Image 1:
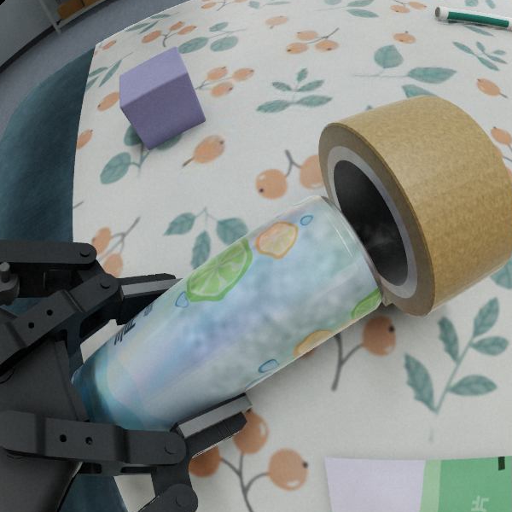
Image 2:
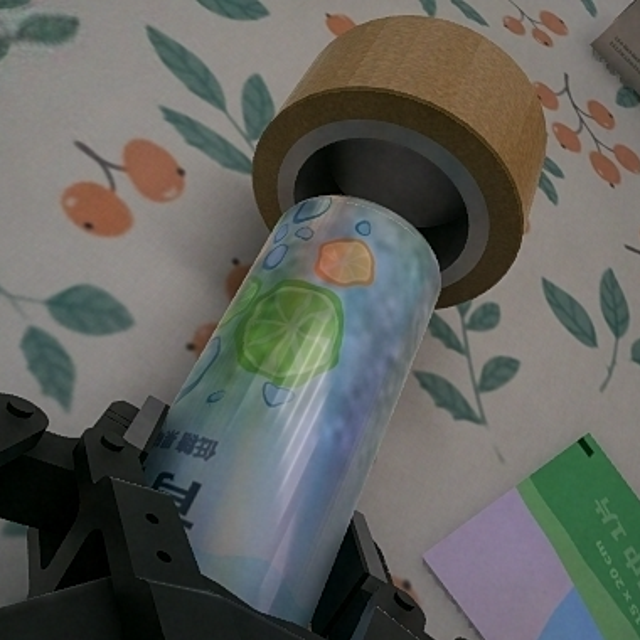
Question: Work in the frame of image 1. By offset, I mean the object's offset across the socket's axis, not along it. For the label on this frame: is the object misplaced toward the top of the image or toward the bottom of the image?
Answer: Bottom
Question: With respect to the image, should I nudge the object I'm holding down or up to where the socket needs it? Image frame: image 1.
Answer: up
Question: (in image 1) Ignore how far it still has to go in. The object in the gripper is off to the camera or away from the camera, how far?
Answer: Away from the camera, 7.4 mm.
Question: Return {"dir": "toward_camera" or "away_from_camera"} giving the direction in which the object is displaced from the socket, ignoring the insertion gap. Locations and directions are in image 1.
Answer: {"dir": "away_from_camera"}
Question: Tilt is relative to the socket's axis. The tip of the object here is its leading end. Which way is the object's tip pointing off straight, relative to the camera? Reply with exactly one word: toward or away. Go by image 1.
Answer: toward
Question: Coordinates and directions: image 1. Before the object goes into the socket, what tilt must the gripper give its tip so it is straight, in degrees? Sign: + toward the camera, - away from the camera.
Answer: -5.4°
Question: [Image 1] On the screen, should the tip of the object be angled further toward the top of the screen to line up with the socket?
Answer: No
